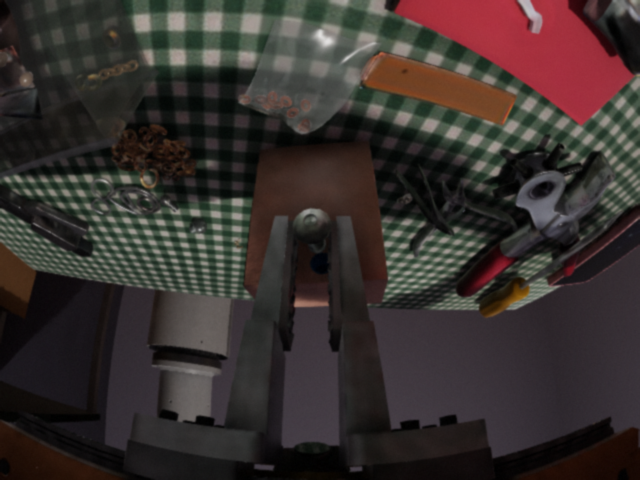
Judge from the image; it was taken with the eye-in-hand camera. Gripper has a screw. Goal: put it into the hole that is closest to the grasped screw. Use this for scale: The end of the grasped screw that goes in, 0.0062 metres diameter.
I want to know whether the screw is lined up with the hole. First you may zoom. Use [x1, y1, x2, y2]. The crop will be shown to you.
[270, 210, 370, 310]
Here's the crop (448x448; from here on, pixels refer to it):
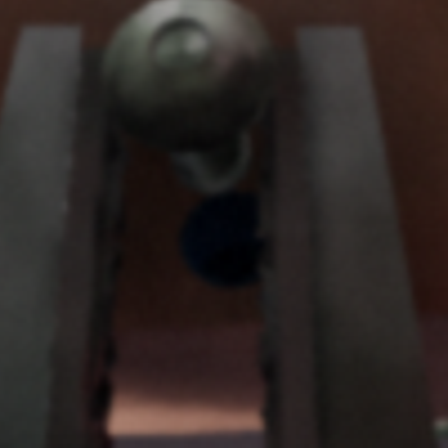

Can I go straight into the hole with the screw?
Yes. It's lined up and straight, so guide it straight in.
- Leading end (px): [212, 158]
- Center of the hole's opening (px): [233, 238]
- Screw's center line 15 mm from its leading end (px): [182, 50]
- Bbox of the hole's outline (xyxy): [186, 195, 280, 282]
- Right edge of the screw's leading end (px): [252, 149]
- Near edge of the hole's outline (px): [242, 281]
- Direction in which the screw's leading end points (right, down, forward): [0.13, 0.49, 0.86]
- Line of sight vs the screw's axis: 29.8 degrees
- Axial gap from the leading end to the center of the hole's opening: 15 mm
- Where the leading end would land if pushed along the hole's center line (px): [230, 239]
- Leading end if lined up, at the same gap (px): [216, 156]
